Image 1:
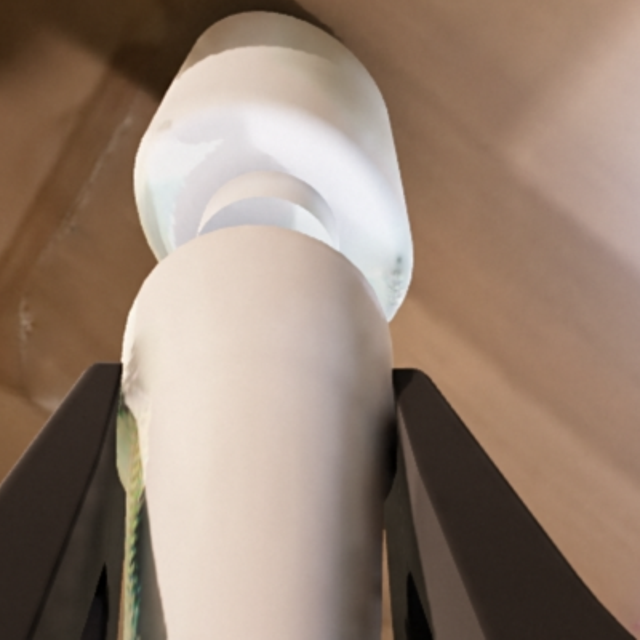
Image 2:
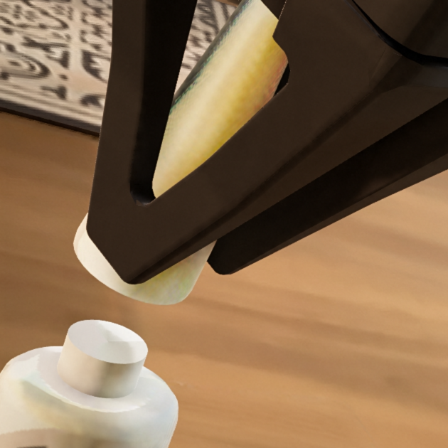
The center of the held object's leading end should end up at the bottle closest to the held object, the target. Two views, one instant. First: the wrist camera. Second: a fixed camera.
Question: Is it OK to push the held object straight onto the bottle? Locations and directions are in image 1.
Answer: No. Tilt the held object's tail end 4.1 degrees to the left and 9.5 degrees toward the viewer, pivoting on its leading end. Move the held object 0.7 mm away from the viewer. Then guide it straight on.
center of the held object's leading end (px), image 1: (258, 337)
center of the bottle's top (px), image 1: (264, 268)
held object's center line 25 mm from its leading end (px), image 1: (251, 566)
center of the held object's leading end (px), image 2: (131, 266)
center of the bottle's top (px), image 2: (108, 341)
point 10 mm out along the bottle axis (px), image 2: (122, 297)
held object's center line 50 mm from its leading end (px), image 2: (254, 44)
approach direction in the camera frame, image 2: [-0.34, 0.86, 0.38]
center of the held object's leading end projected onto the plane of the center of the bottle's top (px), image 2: (108, 339)
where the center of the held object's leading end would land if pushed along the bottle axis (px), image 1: (268, 262)
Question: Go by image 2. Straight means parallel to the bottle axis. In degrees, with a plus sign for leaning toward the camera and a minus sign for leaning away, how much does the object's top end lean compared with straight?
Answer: +4.1°
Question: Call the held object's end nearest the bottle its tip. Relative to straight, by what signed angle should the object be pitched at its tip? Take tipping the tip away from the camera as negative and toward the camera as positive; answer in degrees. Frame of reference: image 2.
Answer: +4.1°
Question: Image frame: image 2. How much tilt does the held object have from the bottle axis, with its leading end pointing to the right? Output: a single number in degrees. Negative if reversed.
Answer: -9.5
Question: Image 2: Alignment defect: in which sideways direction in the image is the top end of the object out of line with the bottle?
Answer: Right
